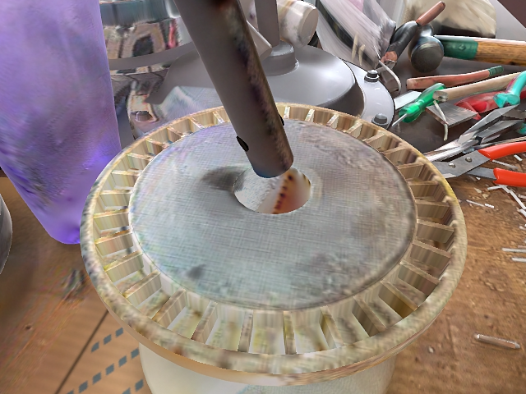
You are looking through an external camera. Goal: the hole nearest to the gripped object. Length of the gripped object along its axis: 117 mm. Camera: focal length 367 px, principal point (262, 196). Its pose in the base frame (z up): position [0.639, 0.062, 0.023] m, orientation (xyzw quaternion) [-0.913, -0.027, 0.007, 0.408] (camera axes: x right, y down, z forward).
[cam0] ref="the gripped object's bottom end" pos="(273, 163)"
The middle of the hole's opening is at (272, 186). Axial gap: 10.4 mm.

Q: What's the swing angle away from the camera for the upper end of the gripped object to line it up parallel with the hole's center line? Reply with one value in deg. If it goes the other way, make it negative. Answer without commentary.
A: 7
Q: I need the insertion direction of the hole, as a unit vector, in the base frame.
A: [0.00, 0.00, -1.00]
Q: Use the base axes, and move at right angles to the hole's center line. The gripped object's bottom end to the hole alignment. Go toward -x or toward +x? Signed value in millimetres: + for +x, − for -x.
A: 0
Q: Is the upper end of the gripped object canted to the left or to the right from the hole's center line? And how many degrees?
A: 18 degrees left
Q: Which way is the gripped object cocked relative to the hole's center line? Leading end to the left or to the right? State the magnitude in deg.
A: 18 degrees right
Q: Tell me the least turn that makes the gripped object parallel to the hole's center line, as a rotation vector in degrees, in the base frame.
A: [-7, 18, 0]
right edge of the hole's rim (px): (312, 188)
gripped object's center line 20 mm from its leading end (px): (254, 115)
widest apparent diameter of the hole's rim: 78 px
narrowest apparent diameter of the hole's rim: 51 px
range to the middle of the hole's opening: 12.9 cm
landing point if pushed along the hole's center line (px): (272, 187)
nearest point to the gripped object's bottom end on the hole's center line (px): (273, 162)
